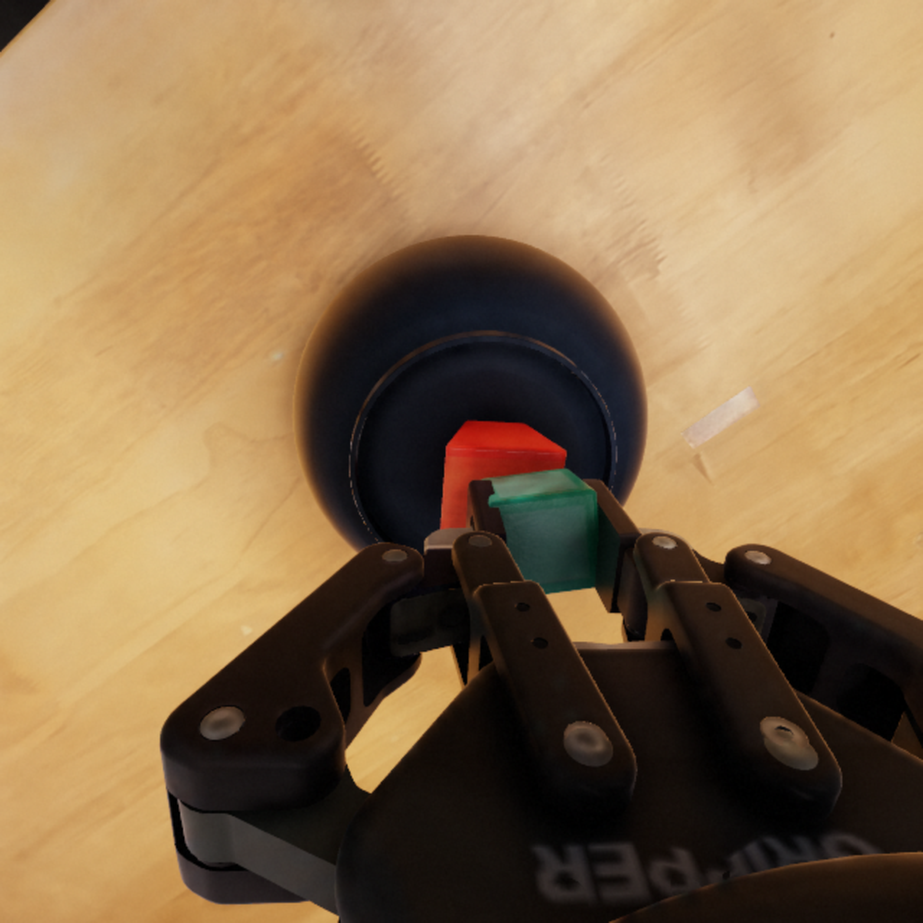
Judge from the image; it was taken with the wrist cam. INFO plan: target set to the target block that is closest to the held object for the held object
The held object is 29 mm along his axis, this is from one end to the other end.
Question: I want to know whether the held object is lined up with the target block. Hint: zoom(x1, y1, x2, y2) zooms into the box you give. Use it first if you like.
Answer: zoom(370, 360, 640, 630)
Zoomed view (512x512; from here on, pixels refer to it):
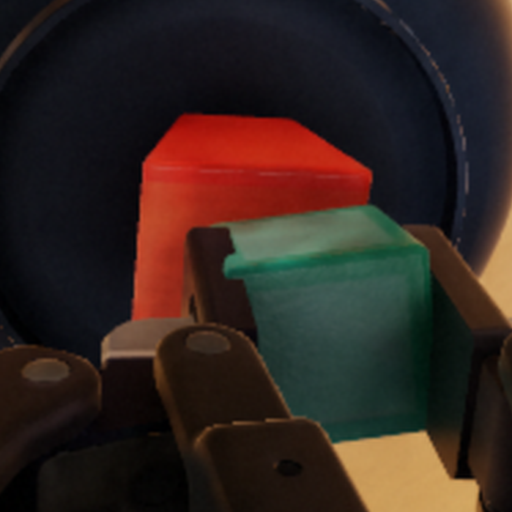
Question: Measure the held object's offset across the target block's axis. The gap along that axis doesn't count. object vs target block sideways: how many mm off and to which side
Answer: 6 mm, right
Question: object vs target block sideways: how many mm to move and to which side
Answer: 6 mm, left
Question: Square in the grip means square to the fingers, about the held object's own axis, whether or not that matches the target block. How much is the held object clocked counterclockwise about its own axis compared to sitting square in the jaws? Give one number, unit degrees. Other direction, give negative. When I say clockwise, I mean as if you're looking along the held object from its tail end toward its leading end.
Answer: +8
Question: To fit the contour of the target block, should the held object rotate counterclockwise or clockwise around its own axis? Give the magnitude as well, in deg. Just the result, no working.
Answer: Clockwise, 10°
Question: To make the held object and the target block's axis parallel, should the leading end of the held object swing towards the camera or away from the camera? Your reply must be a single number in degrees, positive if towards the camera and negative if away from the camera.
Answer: +10
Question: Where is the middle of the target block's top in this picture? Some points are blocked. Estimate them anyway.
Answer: (249, 268)
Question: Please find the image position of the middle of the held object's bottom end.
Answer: (297, 293)
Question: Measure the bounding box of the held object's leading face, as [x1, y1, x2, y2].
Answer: [202, 201, 388, 382]
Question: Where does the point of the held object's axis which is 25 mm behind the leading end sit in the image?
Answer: (328, 343)
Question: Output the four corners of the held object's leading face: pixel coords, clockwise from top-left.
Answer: (202, 223), (376, 201), (388, 360), (219, 382)
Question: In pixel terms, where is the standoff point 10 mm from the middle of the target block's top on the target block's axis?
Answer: (257, 293)
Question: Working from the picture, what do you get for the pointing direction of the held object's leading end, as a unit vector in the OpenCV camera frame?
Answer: [-0.07, -0.19, 0.98]
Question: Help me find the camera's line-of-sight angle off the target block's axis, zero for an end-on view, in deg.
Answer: 27°
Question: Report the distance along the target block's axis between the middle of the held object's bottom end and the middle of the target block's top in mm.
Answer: 15 mm
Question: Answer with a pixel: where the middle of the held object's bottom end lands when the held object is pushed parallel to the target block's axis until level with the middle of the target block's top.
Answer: (282, 256)
